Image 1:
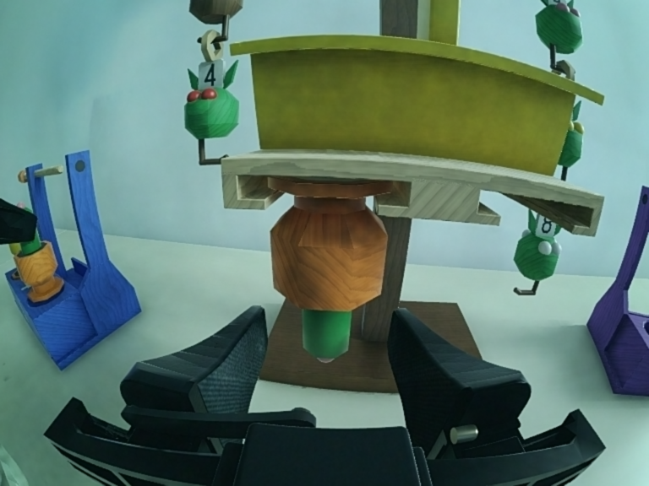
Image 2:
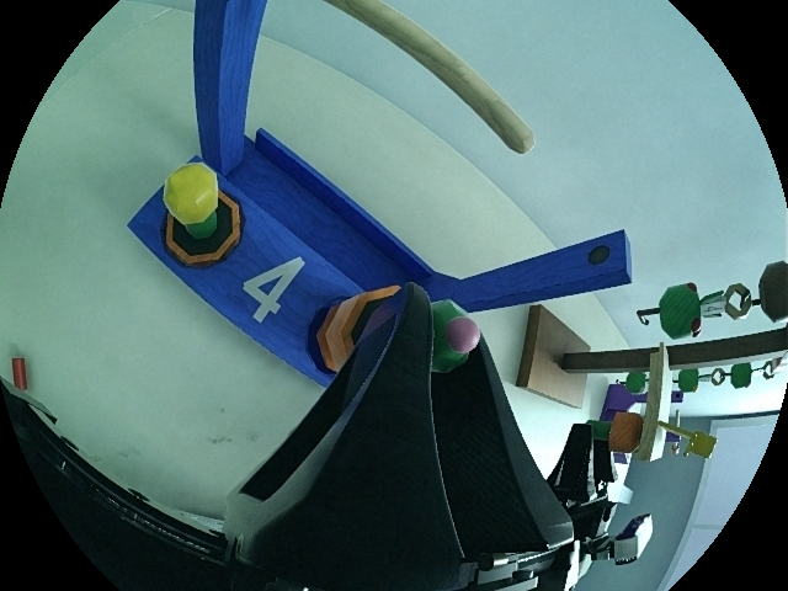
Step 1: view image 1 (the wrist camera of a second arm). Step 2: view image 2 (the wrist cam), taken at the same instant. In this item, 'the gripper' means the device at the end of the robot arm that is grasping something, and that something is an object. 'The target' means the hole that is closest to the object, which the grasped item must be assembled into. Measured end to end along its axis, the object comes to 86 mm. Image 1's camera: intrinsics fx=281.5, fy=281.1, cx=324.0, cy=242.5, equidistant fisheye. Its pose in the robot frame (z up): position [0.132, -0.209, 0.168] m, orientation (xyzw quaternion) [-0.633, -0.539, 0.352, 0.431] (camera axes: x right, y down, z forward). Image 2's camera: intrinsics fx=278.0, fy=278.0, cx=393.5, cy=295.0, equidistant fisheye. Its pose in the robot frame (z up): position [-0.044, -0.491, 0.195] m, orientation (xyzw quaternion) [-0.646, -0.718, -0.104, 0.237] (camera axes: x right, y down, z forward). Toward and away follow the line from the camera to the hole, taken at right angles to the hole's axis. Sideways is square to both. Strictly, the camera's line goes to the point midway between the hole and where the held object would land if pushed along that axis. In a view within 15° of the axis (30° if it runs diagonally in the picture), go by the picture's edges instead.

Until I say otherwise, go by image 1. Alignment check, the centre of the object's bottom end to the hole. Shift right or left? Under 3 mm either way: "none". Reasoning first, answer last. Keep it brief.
Leading end at (46, 290), hole at (45, 293)
Gap along the axis ≈ 3.2 mm
Pushed straight in, it lands at (47, 293)
Its miss has a component of 2.0 px right
Scale that way ≈ 0.9 px/mm
Offset = 2.0 / 0.9 = 2.2 mm
Answer: none
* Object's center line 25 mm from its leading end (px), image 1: (37, 266)
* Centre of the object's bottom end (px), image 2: (356, 339)
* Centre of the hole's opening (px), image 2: (349, 340)
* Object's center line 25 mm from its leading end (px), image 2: (375, 339)
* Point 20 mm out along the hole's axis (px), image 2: (363, 340)
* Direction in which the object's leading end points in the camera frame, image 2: [-0.47, 0.16, 0.87]
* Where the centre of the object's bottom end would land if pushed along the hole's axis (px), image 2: (354, 339)
